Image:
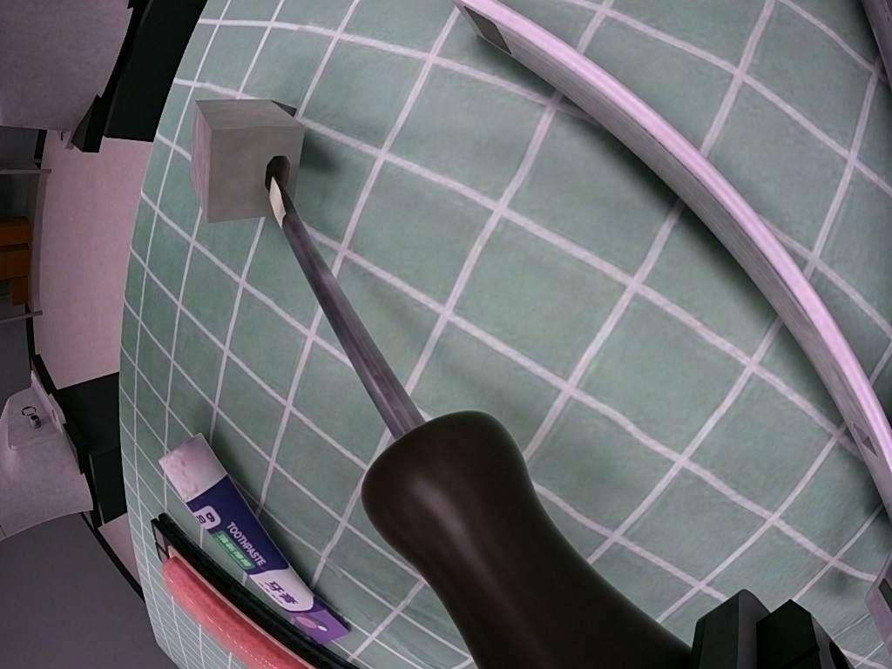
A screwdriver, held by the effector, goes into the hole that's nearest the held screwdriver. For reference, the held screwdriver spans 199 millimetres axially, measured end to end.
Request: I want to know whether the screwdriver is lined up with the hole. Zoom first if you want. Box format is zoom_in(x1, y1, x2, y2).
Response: zoom_in(210, 120, 330, 240)
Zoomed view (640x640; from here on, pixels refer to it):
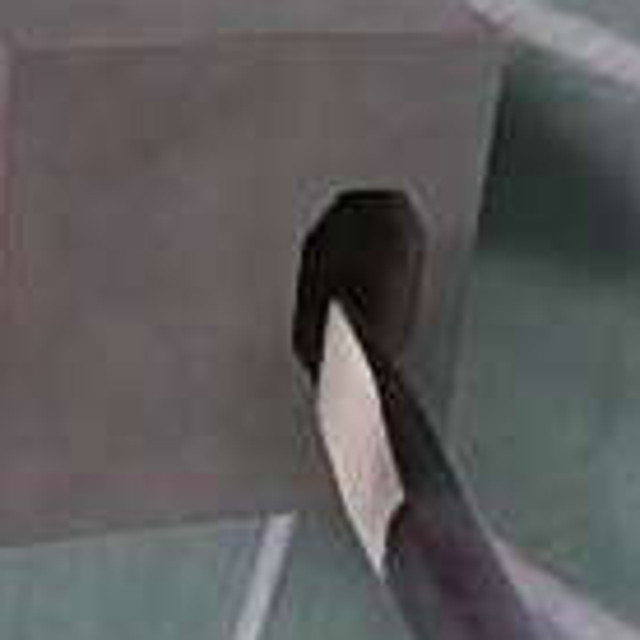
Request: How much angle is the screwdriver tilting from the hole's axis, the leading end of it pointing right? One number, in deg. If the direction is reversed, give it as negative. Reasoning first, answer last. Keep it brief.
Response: Leading end at [330, 355]
30 mm back along its center line: [448, 581]
If it were straight, that would be at [501, 584]
The difference has a component of 50.5 px left
At about 19.88 px/mm, that's 50.5 / 19.88 = 2.5 mm
Its tail end leans asin(2.5 / 30) = 5° that way, so its leading end points right
Answer: 5
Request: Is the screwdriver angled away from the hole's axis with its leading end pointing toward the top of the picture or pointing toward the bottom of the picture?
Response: down
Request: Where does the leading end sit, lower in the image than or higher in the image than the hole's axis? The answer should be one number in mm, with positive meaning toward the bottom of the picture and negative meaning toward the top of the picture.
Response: 1.9
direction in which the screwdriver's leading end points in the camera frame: [-0.52, -0.64, 0.57]
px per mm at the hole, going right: 16.2
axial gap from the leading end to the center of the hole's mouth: 2.9 mm
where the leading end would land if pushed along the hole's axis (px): [317, 337]
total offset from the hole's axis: 3.8 mm
